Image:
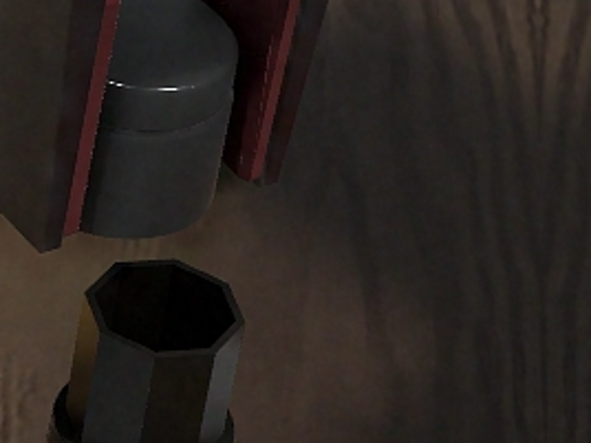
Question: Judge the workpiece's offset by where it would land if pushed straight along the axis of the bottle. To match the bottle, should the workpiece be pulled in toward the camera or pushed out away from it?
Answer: Pushed out
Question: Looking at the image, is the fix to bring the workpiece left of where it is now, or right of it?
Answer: The fix is to bring it right.
